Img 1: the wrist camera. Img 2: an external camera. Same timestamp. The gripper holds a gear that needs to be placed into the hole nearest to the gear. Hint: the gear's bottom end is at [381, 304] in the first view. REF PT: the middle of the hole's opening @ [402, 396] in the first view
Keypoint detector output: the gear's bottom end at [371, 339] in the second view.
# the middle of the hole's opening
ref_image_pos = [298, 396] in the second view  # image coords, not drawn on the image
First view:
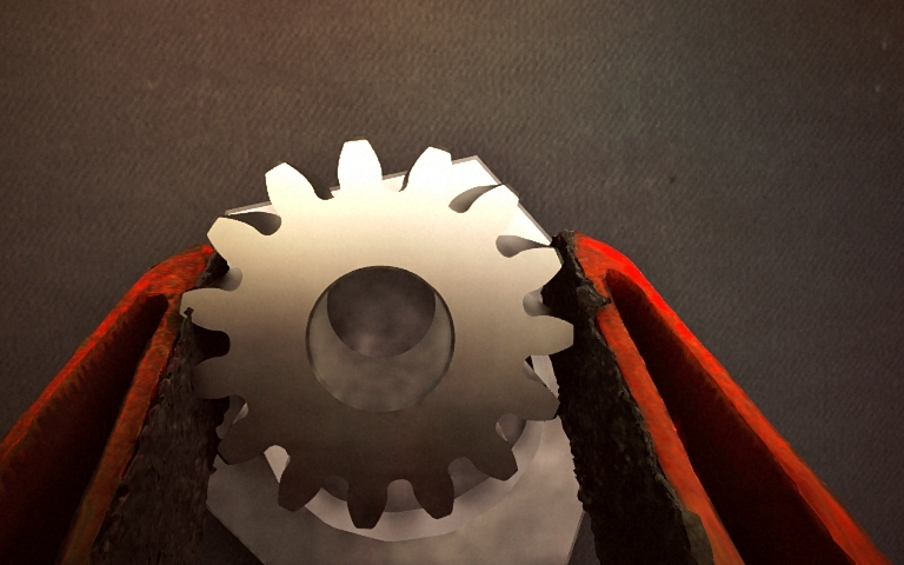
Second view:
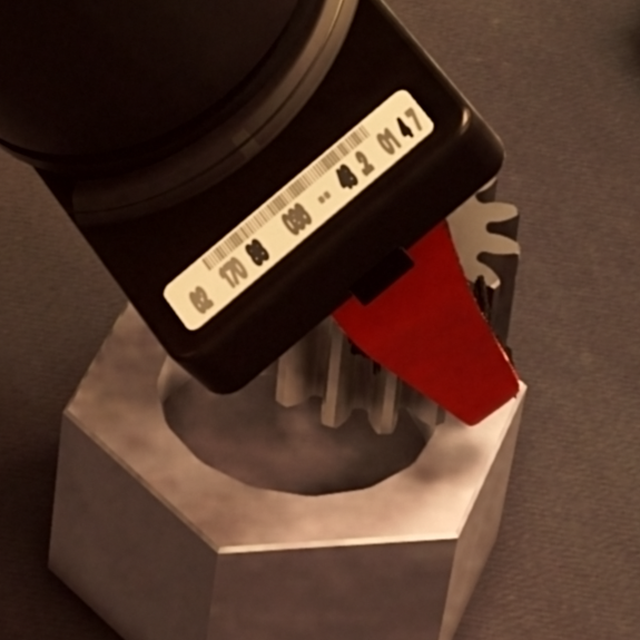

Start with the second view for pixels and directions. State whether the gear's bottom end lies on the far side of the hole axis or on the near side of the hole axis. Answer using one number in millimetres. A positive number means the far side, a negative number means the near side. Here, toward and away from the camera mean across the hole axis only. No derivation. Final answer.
+10.5
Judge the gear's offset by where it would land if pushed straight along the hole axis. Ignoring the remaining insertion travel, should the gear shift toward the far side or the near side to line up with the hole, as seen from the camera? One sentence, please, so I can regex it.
It should shift toward the near side.
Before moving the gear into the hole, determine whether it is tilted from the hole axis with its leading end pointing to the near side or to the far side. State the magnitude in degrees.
far side, 2°
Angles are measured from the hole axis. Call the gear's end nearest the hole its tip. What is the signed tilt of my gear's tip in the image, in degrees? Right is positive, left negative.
2°
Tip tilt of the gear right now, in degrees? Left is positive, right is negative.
-2°
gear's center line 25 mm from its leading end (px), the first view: [380, 339]
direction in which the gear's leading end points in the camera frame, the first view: [-0.09, -0.12, 0.99]
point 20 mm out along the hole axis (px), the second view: [312, 301]
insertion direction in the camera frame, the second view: [-0.12, 0.74, 0.66]
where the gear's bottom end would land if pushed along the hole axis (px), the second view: [367, 361]
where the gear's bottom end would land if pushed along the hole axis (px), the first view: [381, 301]
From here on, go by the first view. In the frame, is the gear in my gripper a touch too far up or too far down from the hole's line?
up
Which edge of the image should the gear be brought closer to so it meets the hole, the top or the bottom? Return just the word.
bottom
